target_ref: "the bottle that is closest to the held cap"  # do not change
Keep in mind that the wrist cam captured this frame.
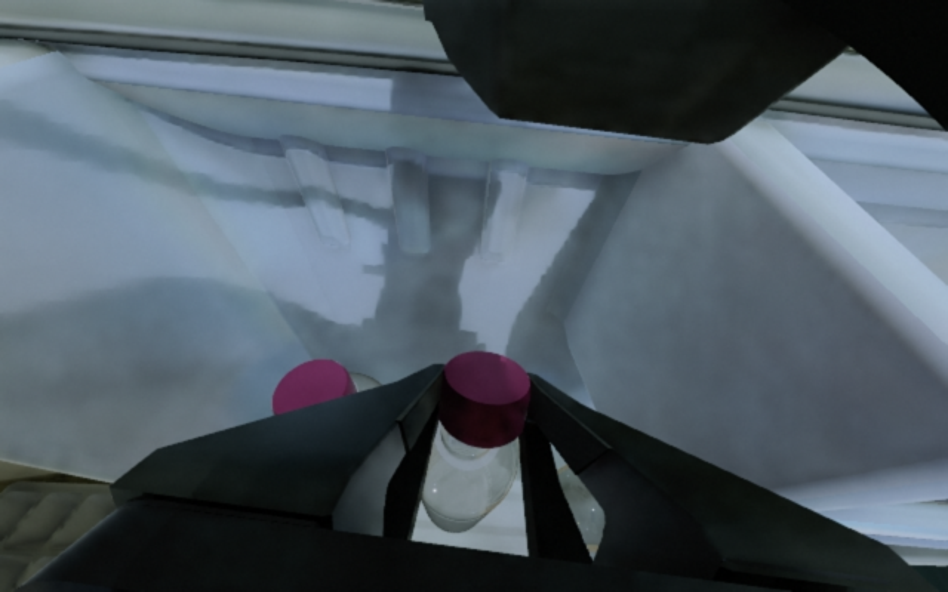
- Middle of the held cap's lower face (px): (480, 411)
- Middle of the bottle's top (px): (469, 423)
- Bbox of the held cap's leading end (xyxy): [437, 383, 524, 449]
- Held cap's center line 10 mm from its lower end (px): (484, 388)
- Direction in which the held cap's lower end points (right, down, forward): [-0.13, 0.93, 0.34]
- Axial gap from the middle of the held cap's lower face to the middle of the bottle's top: 28.1 mm
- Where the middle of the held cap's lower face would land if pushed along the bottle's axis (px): (474, 436)
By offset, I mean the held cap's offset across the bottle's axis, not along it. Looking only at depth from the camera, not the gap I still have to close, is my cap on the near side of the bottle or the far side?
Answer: It's on the near side.
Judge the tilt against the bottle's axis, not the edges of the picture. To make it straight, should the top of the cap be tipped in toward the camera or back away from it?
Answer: It should be tipped 27 degrees in toward the camera.
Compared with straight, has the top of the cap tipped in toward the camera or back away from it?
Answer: It has tipped 27 degrees back away from the camera.
